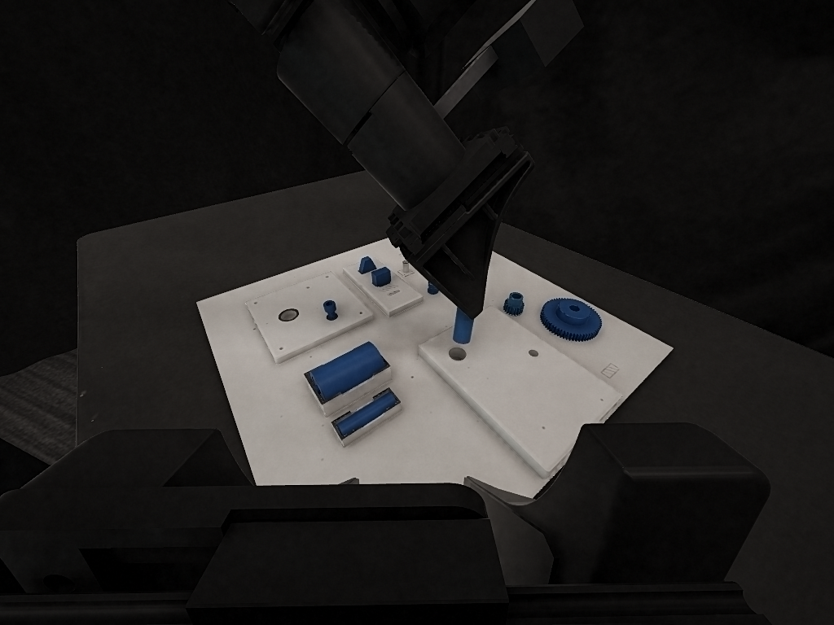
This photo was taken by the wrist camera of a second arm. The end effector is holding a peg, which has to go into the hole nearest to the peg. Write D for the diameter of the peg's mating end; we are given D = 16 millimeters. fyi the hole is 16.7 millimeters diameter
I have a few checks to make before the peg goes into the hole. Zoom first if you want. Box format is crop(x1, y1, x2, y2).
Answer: crop(420, 290, 520, 390)
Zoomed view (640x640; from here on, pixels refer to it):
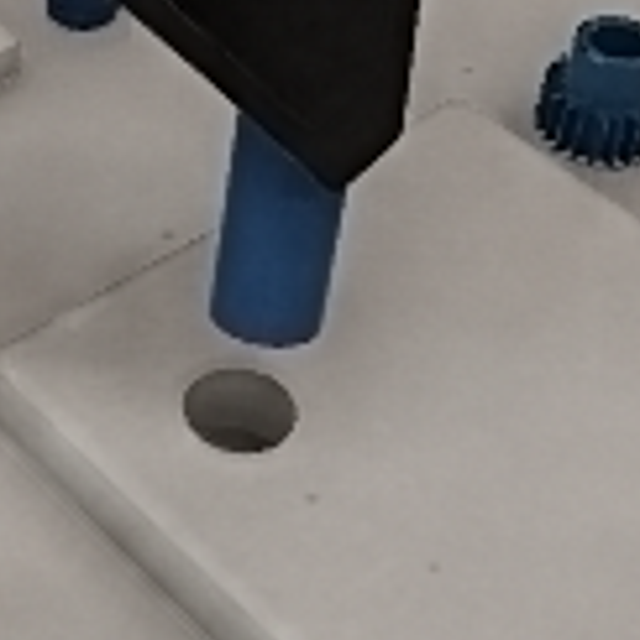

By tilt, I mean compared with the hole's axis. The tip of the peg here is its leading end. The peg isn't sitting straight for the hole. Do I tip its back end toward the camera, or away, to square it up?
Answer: Toward

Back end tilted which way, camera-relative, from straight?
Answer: Away from the camera.

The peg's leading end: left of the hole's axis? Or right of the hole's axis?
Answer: Right

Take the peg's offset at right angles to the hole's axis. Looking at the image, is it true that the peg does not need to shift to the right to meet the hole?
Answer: Yes

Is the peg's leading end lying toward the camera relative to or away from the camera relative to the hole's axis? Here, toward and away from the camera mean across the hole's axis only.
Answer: Toward

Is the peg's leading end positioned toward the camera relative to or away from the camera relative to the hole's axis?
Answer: Toward
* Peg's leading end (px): (264, 320)
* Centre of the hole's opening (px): (239, 409)
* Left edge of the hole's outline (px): (183, 400)
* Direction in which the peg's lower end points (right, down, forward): [-0.07, 0.90, 0.42]
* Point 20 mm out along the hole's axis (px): (251, 316)
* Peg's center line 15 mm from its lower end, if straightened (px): (275, 243)
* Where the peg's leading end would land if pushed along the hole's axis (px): (249, 434)
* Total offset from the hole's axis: 5.1 mm
